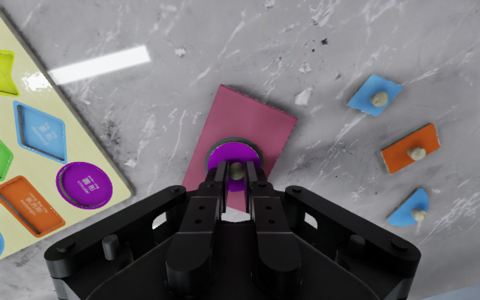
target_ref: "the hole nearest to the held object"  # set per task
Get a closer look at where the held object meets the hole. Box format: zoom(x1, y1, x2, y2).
zoom(180, 110, 290, 220)
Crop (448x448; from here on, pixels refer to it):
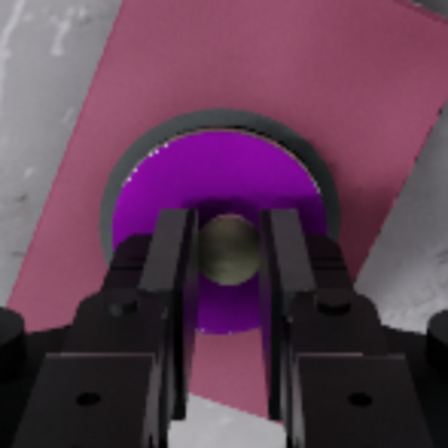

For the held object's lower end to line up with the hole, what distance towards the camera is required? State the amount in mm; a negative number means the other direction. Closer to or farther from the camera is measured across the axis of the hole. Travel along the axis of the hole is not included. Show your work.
Leading end at (220, 230), hole at (220, 226)
Gap along the axis ≈ 5.1 mm
Pushed straight in, it lands at (219, 220)
Its miss has a component of 5.7 px towards the camera
Scale that way ≈ 4.57 px/mm
Offset = 5.7 / 4.57 = 1.2 mm
=> -1.2

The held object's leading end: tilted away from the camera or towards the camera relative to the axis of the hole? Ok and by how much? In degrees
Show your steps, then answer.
Leading end at (220, 230)
10 mm back along its center line: (219, 249)
If it were straight, that would be at (221, 250)
The difference has a component of 1.1 px towards the camera
At about 4.93 px/mm, that's 1.1 / 4.93 = 0.2 mm
Its rear end leans asin(0.2 / 10) = 1° that way, so its leading end points away from the camera
=> 1 degree away
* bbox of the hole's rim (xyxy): [115, 124, 324, 320]
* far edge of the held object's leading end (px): (228, 326)
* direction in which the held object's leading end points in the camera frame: [-0.01, -0.29, 0.96]
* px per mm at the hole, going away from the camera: 4.6
